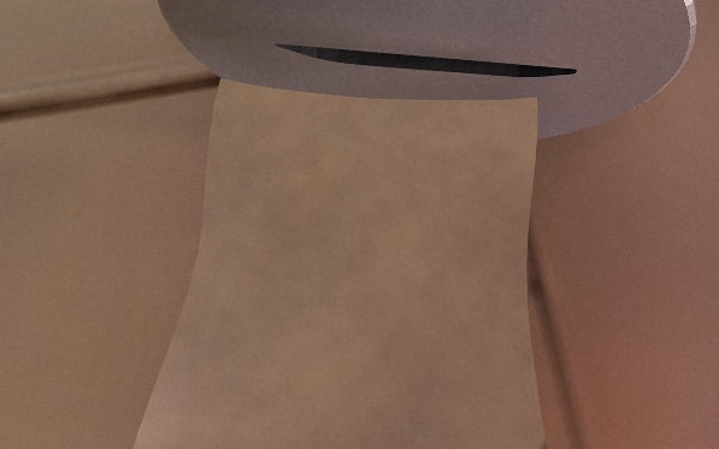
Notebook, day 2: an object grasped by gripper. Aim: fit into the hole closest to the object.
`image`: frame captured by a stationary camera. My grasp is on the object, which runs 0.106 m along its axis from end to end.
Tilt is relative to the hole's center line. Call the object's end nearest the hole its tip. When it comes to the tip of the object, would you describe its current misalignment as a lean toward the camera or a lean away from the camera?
Away
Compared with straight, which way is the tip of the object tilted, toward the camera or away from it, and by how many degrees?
Away from the camera, 8°
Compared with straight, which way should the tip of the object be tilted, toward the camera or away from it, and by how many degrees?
Toward the camera, 8°
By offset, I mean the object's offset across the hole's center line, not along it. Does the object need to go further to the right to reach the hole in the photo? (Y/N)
Y
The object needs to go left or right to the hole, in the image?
Right
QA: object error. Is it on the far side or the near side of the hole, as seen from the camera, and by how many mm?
Near side, 3.7 mm
